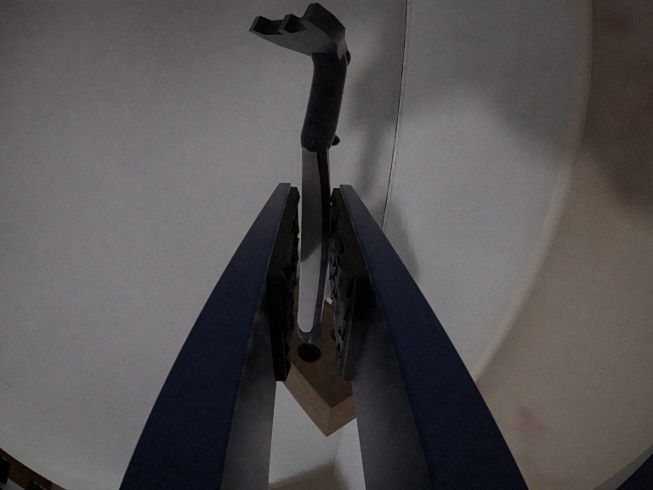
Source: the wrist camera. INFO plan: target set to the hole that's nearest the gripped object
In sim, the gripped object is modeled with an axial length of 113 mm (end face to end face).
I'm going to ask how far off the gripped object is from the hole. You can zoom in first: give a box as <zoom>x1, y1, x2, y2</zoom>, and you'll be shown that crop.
<zoom>230, 280, 370, 420</zoom>
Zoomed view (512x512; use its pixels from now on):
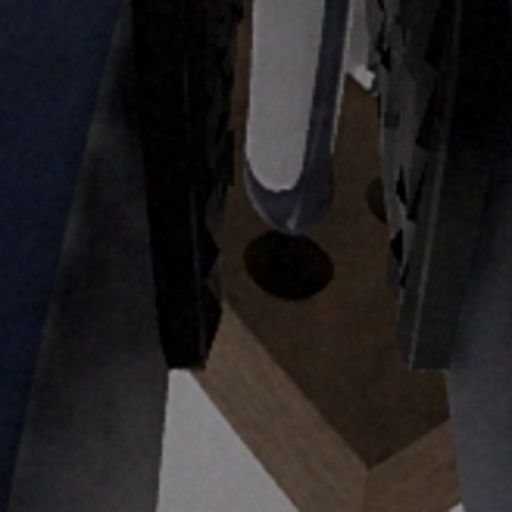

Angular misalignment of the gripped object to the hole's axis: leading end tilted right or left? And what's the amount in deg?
0 degrees

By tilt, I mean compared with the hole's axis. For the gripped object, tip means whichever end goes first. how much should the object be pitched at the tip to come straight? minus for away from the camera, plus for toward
+8°

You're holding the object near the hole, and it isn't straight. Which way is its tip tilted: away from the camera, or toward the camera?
away

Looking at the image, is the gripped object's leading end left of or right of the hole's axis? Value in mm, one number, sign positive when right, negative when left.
0.0
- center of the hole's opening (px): (288, 263)
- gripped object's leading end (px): (289, 207)
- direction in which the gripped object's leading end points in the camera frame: [-0.06, 0.79, 0.60]
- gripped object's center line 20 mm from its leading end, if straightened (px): (291, 80)
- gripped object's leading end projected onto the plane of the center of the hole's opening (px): (288, 263)
